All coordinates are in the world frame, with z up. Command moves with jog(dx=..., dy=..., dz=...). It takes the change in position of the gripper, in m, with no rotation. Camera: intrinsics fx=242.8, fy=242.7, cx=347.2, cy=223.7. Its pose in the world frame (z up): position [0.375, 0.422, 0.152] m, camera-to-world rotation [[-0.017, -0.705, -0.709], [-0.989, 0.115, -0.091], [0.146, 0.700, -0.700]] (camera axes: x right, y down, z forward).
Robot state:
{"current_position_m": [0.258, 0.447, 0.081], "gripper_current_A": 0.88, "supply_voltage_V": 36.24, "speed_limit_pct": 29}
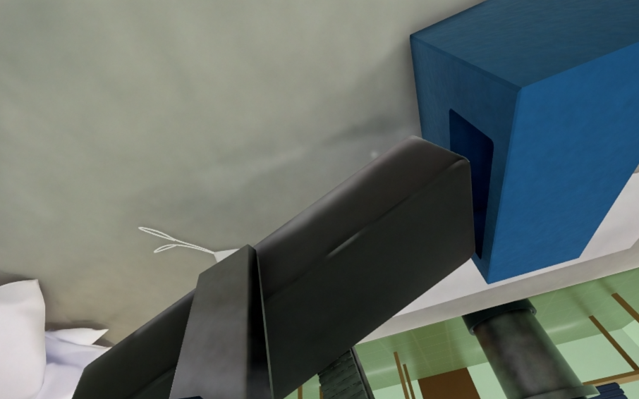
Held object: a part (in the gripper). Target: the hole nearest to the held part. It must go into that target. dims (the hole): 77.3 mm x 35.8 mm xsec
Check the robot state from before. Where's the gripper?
[0.258, 0.447, 0.081]
